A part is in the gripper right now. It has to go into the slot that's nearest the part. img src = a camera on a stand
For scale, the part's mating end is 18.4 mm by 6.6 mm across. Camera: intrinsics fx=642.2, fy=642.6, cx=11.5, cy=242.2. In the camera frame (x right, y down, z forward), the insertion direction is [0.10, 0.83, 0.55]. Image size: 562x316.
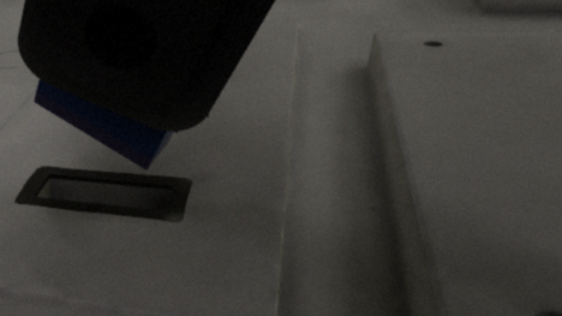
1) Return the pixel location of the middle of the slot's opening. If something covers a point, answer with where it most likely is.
(102, 191)
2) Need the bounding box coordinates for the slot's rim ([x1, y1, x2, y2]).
[36, 174, 171, 209]
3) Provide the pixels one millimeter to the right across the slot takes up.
6.8
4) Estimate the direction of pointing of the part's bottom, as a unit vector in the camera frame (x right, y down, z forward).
[-0.15, 0.54, 0.83]
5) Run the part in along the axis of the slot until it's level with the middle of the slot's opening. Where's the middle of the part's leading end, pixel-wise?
(102, 191)
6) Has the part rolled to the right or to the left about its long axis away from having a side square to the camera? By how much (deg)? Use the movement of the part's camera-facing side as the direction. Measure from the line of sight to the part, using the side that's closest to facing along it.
15° left
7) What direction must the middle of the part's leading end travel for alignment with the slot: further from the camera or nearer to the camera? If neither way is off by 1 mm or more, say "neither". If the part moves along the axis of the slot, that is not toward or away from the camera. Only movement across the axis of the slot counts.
neither
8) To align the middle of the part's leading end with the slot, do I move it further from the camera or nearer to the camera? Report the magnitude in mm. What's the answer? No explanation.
0 mm
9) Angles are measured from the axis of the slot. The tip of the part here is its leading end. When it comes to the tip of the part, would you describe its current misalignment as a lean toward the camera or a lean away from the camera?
Away
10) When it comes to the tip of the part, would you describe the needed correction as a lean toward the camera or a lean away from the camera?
Toward
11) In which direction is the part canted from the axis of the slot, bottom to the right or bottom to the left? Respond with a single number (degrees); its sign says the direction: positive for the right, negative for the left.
-16
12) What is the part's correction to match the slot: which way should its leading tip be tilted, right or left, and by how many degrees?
Right, 16 degrees
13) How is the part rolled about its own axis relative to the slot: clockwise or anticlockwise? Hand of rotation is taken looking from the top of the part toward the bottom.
Clockwise
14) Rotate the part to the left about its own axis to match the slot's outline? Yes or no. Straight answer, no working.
No
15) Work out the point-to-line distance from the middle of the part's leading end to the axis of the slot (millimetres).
0
